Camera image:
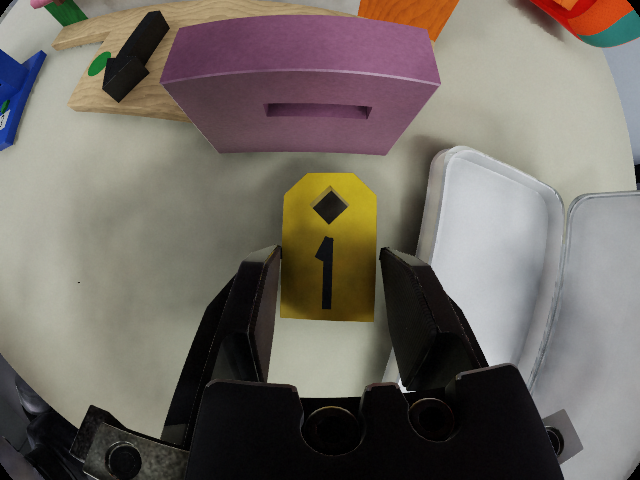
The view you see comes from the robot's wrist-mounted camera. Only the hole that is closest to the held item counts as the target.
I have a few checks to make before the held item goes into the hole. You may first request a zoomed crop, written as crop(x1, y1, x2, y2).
crop(140, 0, 510, 370)
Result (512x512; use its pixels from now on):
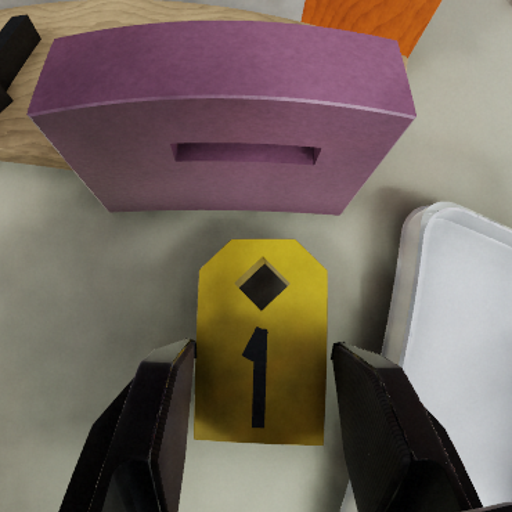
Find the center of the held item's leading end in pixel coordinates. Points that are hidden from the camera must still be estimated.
[264, 242]
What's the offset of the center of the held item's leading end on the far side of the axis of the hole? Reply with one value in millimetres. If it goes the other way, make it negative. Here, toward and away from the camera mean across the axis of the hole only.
20.4
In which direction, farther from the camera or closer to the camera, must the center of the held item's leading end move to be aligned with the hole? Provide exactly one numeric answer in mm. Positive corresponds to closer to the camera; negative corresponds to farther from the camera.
20.4
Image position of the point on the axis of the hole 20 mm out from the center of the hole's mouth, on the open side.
[244, 224]
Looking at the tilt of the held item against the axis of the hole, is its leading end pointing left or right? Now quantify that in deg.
Right, 1°
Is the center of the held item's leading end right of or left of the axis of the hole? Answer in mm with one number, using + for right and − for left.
5.2
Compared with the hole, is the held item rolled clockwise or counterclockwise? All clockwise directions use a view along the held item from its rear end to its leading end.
Counterclockwise
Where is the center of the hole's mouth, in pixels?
[245, 152]
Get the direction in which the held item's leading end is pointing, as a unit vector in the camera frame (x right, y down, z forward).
[0.03, -1.00, 0.07]
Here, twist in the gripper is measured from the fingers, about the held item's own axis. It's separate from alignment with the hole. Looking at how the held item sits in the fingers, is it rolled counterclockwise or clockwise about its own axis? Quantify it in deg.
Counterclockwise, 9°
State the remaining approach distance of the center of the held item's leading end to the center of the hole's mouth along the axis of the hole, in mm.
18.2 mm
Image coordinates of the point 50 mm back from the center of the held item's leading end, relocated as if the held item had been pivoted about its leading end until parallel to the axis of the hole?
[262, 416]
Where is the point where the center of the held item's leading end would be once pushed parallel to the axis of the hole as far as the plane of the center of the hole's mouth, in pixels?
[264, 186]
